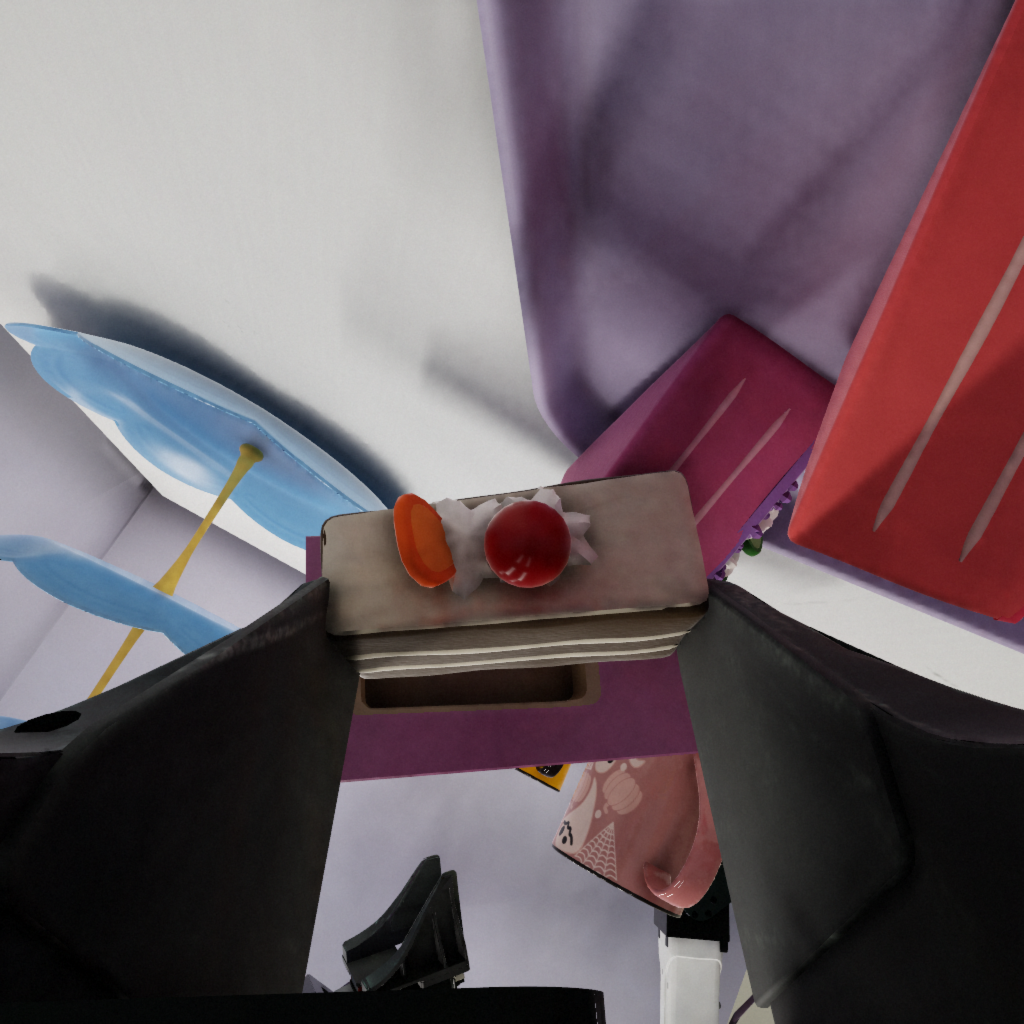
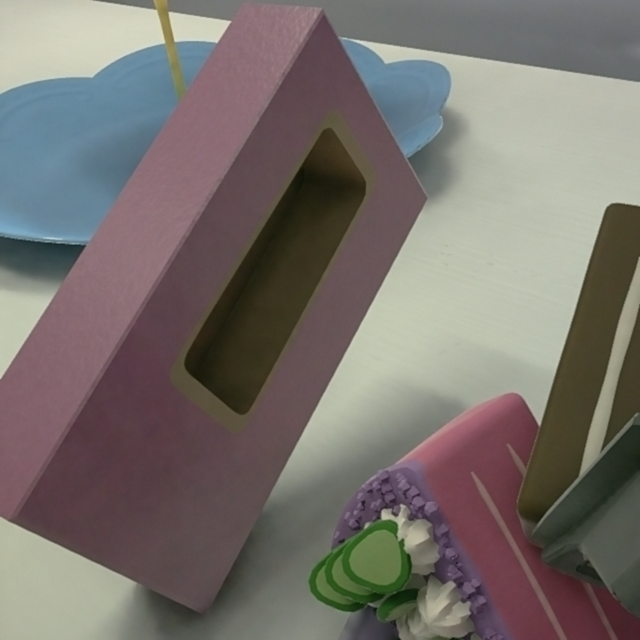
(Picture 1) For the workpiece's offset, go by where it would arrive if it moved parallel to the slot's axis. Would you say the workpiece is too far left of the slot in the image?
No
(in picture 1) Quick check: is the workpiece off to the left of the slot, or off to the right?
It's off to the right.
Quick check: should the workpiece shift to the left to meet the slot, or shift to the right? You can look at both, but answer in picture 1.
It should shift to the left.
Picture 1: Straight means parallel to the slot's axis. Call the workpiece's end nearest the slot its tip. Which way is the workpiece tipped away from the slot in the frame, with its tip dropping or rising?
dropping
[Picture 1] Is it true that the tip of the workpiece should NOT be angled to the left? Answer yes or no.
no
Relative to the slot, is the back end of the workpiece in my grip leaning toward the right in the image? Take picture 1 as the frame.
No
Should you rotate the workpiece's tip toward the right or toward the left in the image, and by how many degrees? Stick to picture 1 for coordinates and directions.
Toward the left, 6.8°
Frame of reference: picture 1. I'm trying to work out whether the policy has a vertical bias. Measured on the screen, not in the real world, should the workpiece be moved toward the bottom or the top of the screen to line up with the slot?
Bottom
